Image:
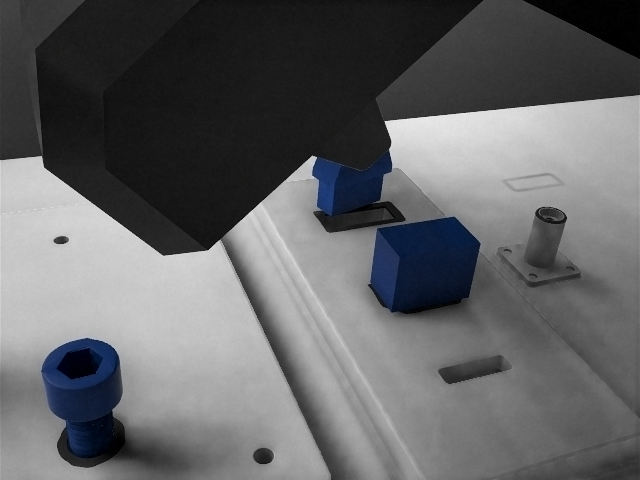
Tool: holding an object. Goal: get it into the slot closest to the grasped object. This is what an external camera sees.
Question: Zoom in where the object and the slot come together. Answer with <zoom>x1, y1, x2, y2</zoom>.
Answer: <zoom>290, 130, 440, 280</zoom>
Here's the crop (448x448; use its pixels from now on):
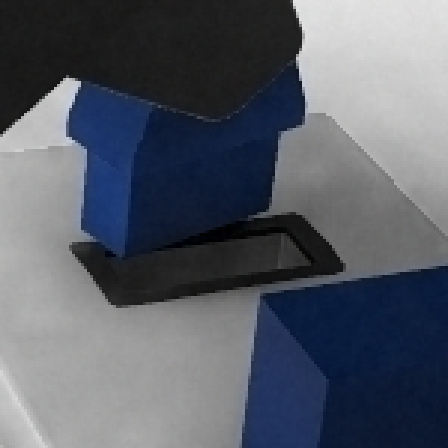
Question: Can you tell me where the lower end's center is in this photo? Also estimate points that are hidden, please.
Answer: (176, 218)
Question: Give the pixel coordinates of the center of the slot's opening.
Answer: (209, 257)
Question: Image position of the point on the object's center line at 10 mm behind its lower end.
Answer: (186, 125)
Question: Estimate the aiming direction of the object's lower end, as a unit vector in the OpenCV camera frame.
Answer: [-0.08, 0.84, 0.54]
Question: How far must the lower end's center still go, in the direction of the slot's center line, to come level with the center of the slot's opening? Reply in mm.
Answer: 3 mm
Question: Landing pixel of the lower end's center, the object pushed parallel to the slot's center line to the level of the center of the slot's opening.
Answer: (173, 242)
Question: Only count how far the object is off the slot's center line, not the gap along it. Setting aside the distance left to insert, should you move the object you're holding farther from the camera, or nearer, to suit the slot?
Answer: Nearer
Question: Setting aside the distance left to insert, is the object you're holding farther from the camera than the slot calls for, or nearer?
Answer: Farther
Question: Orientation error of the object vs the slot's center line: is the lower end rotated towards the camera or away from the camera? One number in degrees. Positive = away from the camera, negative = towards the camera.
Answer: -1
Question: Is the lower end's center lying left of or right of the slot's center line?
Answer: left
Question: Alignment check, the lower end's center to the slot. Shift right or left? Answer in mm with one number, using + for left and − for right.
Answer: -4
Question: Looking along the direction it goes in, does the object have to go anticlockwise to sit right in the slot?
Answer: No
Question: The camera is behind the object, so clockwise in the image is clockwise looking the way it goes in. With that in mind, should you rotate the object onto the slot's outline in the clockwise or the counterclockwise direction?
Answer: Rotate it in the clockwise direction.
